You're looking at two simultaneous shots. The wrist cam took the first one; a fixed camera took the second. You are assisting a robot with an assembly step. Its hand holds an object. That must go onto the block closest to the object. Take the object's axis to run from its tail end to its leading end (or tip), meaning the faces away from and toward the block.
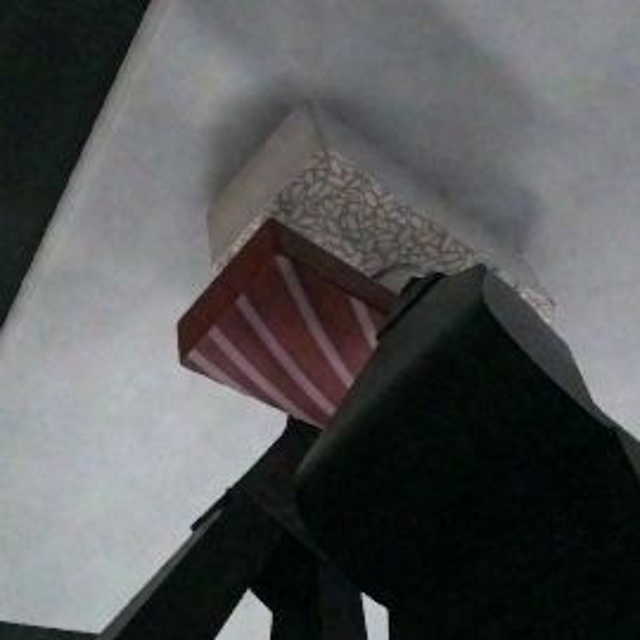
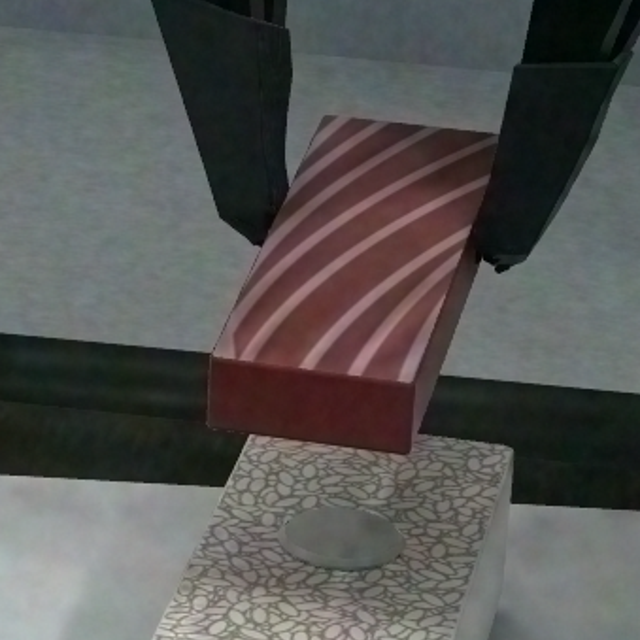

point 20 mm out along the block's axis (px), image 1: (425, 362)
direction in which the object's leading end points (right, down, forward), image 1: [-0.21, -0.64, 0.74]
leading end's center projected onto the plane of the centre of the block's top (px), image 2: (347, 499)
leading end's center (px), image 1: (393, 366)
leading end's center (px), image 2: (361, 312)
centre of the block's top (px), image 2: (342, 532)
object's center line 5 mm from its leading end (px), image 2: (363, 275)
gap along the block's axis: 25.9 mm
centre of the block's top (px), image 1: (398, 298)
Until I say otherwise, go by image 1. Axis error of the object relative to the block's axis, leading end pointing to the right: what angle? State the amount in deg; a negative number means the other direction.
-0.4
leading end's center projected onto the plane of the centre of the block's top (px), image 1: (362, 281)
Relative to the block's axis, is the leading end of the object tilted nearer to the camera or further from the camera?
nearer
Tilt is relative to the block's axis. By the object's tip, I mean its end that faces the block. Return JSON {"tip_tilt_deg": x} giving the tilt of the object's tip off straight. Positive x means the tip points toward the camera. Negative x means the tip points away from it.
{"tip_tilt_deg": 1.7}
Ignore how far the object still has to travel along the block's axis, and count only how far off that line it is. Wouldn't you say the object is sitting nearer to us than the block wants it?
Yes
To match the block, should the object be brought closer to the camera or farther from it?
Farther
